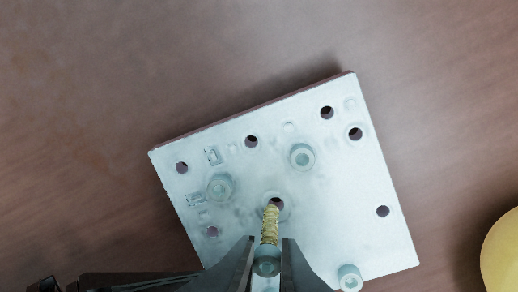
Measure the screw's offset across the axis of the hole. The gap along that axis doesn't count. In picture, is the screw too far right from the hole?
No
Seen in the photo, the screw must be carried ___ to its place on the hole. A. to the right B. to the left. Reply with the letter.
A
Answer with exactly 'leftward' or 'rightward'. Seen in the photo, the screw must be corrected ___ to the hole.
rightward
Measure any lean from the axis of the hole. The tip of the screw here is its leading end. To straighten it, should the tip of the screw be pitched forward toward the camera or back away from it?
The tip should be pitched back away from the camera.
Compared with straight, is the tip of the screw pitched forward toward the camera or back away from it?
The tip is pitched forward toward the camera.
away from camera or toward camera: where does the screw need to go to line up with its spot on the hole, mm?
toward camera, 1.6 mm
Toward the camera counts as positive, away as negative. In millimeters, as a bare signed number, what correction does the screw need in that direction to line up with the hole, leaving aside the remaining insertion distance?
1.6
